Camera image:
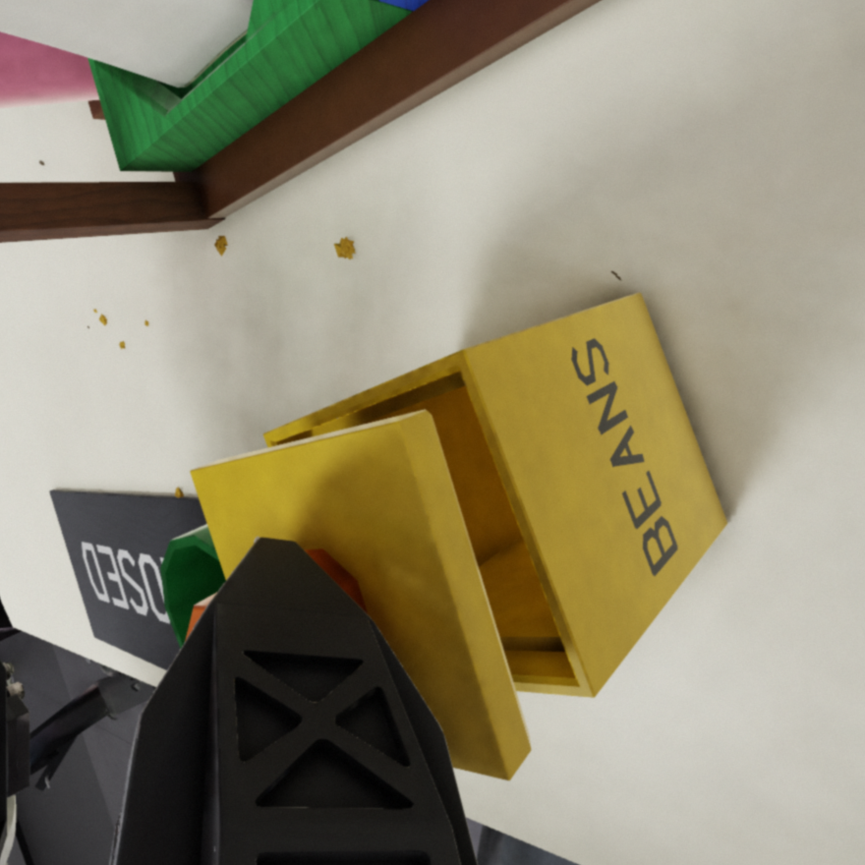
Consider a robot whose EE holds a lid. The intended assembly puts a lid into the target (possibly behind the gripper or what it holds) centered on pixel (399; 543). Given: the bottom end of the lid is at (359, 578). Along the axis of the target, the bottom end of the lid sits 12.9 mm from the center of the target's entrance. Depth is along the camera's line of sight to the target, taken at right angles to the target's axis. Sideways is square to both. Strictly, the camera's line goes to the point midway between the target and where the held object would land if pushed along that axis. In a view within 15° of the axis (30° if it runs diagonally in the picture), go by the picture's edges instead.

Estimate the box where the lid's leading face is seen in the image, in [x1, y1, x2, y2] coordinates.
[227, 407, 536, 740]
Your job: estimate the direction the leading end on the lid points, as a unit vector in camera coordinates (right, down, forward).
[0.65, -0.25, 0.72]
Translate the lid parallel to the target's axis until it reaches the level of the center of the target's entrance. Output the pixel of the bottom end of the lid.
(411, 545)
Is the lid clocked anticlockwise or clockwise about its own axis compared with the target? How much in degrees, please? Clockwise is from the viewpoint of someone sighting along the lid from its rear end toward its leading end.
5° clockwise
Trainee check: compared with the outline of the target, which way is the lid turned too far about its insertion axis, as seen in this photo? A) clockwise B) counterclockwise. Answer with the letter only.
A
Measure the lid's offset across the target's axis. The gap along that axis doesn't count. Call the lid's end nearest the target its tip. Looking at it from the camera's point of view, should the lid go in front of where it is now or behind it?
behind
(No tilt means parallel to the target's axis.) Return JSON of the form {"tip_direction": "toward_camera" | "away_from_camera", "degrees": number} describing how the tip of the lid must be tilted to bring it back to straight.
{"tip_direction": "toward_camera", "degrees": 3}
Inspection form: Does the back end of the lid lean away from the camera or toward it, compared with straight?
The back end leans 3° toward the camera.
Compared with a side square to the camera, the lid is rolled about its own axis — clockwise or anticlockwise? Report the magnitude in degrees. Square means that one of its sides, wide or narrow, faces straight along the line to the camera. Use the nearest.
22° clockwise
